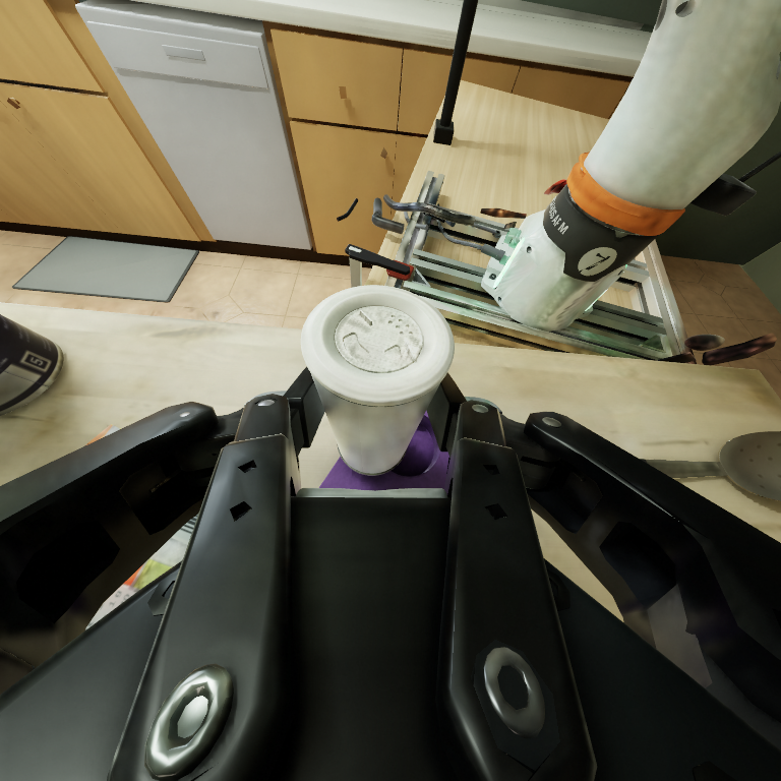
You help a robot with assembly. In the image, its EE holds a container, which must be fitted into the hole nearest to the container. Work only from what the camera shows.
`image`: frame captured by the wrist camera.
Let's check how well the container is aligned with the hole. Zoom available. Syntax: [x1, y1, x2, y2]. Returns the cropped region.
[260, 260, 490, 490]
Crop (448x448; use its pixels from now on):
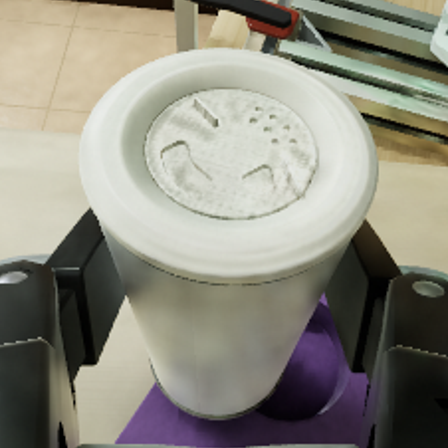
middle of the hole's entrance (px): (287, 352)
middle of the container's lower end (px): (219, 348)
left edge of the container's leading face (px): (150, 346)
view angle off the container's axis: 18°
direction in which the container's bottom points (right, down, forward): [-0.09, 0.50, 0.86]
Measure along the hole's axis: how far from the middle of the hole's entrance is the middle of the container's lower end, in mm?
Hard to tell at this size: about 2 to 21 mm. A closer look would help.
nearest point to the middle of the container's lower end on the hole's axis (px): (292, 346)
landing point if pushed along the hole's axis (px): (218, 354)
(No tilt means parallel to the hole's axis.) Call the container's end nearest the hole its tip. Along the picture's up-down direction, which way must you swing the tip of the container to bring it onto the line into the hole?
Upward
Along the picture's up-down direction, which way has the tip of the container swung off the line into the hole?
Downward
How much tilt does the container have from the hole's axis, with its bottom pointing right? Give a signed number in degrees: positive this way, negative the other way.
0
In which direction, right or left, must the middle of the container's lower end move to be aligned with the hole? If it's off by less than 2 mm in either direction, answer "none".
right
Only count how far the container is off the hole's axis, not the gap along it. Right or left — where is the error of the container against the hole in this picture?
Left
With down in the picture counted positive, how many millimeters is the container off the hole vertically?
1.3 mm
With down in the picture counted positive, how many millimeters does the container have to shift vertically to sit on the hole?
-1.3 mm
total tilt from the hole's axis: 5°
